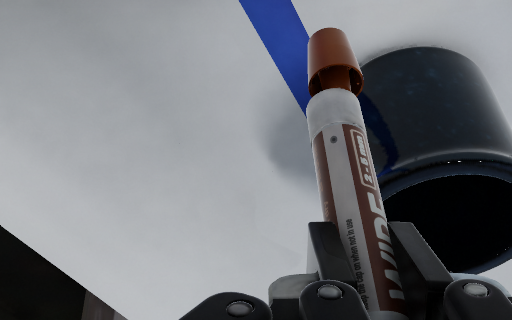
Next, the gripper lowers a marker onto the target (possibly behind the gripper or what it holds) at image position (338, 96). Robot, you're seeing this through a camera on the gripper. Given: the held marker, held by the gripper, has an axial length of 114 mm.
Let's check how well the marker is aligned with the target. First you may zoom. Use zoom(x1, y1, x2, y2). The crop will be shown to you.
zoom(270, 50, 390, 170)
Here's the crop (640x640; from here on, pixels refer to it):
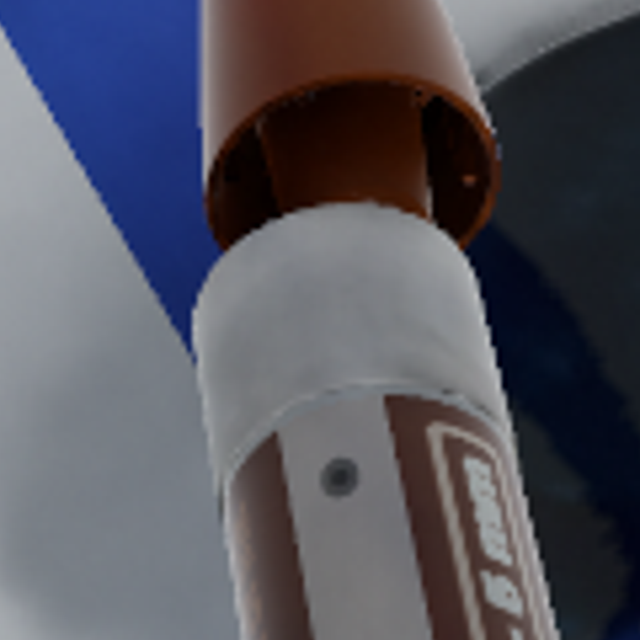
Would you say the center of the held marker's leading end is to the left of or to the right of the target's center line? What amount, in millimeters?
Left, 3 mm
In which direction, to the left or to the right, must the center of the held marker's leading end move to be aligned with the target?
Right
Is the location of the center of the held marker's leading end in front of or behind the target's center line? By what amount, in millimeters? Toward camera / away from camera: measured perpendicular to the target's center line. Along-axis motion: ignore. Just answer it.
Behind, 4 mm
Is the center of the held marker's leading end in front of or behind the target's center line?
Behind
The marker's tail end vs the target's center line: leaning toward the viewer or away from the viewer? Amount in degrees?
Toward, 1°
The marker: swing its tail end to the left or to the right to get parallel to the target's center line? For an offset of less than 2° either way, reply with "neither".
neither
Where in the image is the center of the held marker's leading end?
(334, 312)
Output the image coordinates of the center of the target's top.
(364, 250)
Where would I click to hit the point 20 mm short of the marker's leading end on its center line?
(378, 537)
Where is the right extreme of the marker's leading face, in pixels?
(476, 283)
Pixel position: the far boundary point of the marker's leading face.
(353, 413)
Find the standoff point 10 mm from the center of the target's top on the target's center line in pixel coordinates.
(385, 361)
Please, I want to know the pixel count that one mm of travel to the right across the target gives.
16.4
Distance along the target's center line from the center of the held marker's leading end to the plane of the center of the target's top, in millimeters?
0 mm
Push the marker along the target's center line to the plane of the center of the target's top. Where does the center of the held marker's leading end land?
(333, 306)
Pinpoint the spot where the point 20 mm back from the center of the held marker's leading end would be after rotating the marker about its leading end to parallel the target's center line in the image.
(376, 544)
